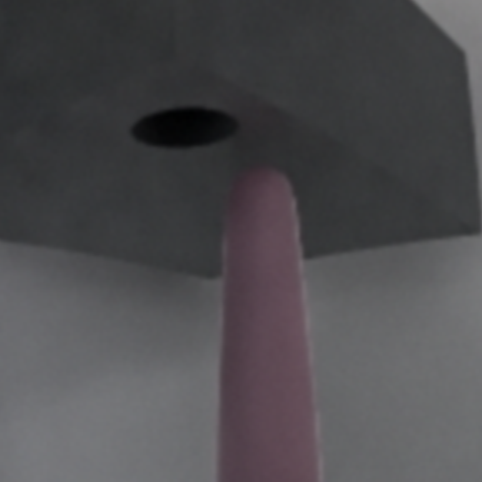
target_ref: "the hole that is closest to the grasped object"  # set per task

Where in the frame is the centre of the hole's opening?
(185, 128)
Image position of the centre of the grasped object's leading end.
(259, 170)
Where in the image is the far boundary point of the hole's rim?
(188, 148)
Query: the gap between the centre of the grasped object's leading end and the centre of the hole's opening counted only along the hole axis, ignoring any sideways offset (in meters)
0.003
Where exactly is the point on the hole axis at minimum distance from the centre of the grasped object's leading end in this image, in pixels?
(186, 158)
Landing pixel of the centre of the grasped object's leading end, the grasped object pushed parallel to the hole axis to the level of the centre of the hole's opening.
(258, 142)
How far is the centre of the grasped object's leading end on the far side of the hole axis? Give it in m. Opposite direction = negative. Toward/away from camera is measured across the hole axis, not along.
0.004
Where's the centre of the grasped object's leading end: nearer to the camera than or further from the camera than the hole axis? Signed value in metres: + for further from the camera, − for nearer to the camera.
0.004
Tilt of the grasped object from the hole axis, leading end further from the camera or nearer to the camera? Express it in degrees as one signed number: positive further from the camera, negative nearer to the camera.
0.5
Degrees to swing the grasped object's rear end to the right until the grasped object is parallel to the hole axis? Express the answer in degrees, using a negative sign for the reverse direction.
1.3
